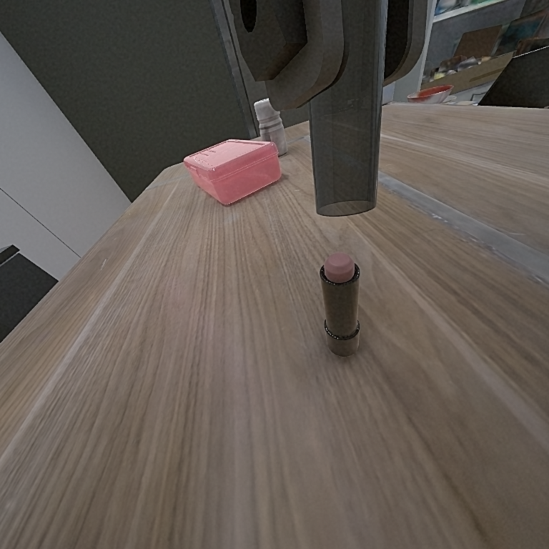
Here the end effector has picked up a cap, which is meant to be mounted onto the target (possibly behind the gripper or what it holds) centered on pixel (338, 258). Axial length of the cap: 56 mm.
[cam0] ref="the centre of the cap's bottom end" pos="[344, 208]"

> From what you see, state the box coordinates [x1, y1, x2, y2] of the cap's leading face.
[316, 200, 376, 216]

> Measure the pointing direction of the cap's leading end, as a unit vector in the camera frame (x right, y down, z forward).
[0.19, 0.85, 0.49]

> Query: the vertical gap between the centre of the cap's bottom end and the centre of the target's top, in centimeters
1.98

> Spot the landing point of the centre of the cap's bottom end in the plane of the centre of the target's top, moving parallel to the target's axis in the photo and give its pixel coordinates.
[345, 254]

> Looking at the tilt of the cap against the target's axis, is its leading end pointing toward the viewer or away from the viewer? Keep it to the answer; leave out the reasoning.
toward

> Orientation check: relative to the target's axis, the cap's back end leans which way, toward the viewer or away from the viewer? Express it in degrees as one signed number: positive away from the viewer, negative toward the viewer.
14

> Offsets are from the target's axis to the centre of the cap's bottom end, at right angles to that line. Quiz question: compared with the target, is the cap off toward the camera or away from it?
Away from it

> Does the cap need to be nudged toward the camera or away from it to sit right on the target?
Toward it
